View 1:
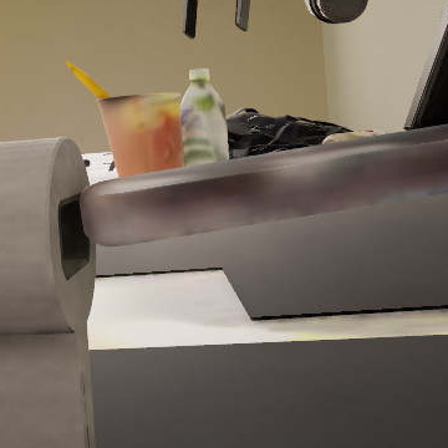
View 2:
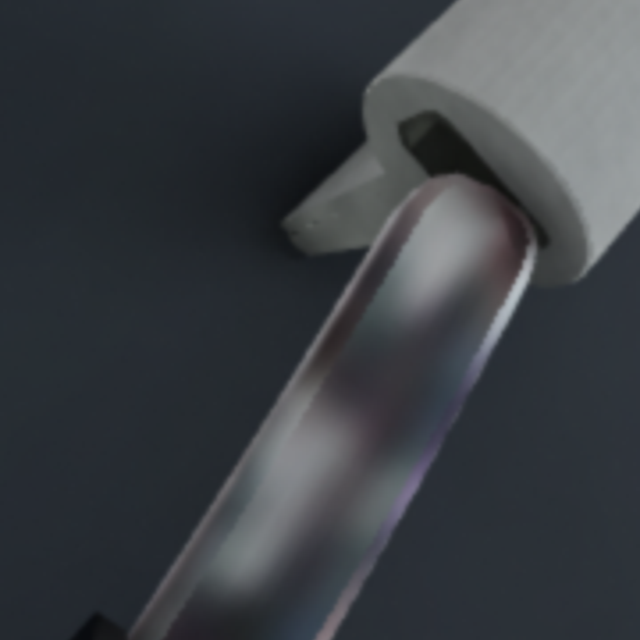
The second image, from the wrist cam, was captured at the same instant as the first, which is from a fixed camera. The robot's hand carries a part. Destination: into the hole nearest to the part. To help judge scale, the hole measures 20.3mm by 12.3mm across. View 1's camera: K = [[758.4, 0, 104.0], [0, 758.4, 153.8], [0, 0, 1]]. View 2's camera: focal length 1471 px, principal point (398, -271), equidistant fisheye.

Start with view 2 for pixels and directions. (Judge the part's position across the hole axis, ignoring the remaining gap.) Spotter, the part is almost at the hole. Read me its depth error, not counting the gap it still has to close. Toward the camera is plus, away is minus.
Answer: +2.5 mm

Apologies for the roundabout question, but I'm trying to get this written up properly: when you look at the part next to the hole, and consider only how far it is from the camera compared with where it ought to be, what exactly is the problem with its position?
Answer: It's too close to the camera

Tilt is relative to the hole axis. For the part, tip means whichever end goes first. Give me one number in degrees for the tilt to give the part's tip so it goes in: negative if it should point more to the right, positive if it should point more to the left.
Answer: -12.5°

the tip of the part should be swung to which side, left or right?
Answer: right

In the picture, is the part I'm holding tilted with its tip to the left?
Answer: Yes

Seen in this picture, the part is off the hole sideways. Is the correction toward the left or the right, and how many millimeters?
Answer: Toward the left, 2.6 mm

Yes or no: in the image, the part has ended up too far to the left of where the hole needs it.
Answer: No

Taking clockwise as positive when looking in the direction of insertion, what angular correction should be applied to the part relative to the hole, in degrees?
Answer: 8.8°

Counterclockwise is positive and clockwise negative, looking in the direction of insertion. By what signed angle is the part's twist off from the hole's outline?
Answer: +8.8°
